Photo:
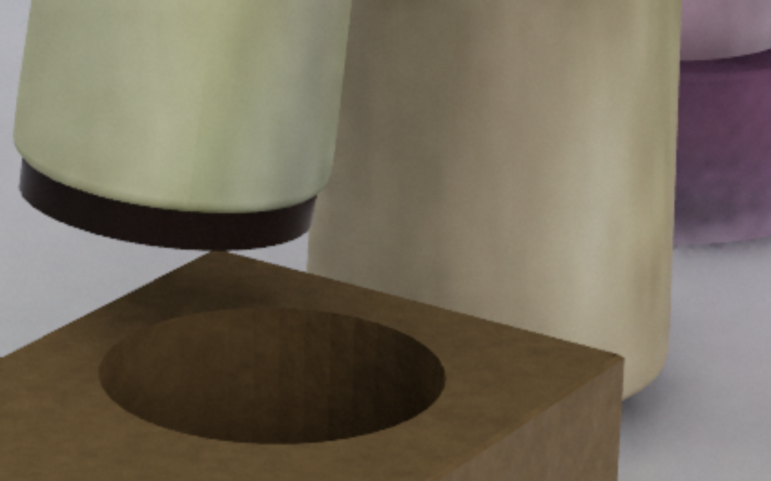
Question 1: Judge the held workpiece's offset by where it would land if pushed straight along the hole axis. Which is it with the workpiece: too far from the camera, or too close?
Too far from the camera, 22.6 mm.
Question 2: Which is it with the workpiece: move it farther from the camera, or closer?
Move it closer to the camera, 22.6 mm.
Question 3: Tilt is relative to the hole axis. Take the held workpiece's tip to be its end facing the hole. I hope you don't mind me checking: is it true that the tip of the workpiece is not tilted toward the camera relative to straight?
No
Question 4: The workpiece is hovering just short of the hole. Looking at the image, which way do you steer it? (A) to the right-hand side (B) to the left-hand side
A
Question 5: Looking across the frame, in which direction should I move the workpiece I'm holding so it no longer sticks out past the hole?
To the right.
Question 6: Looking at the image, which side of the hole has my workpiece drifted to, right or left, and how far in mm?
Left, 14.0 mm
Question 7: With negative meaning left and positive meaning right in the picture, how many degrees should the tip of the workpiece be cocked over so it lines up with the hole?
6°
